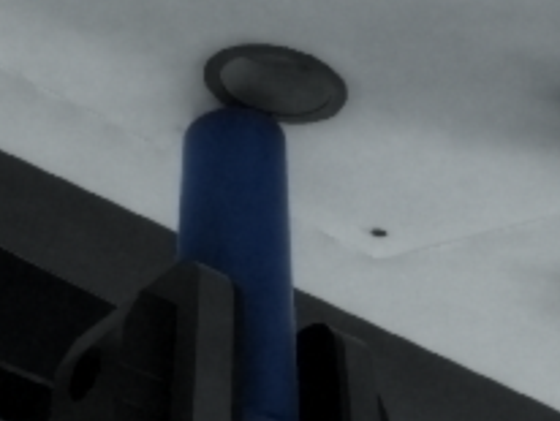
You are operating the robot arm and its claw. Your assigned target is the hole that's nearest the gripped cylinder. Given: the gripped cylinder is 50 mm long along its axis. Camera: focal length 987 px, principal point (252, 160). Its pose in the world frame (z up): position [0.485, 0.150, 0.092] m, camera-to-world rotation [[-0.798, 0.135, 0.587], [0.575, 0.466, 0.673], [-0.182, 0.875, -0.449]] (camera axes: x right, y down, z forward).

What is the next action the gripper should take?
Tilt the gripped cylinder's tail end 10° left and 17° away from the camera, pivoting on its leading end. Move the gripped cylinder 4.2 mm right and 9.8 mm toward the camera. Then guide it straight in.
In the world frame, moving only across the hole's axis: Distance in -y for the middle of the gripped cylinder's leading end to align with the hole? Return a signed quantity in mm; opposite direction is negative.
4.5
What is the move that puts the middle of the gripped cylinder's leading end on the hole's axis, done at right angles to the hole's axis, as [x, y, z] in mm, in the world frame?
[-9.7, -4.5, 0.0]
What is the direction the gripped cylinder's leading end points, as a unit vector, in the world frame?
[0.31, 0.10, -0.94]
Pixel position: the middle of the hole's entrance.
(274, 86)
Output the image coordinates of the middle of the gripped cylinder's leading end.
(234, 141)
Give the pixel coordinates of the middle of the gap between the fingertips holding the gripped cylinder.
(233, 378)
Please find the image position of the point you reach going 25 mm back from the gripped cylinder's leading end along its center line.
(235, 272)
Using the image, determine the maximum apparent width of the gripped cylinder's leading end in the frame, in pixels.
103 px
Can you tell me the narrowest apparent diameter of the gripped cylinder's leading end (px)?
71 px
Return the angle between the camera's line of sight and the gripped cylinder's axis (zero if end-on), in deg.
46°
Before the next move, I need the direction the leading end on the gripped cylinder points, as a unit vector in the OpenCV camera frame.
[-0.02, -0.73, 0.68]
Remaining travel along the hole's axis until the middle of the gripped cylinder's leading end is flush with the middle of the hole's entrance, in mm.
5.2 mm
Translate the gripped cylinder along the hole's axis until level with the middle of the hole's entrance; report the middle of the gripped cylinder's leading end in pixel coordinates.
(240, 112)
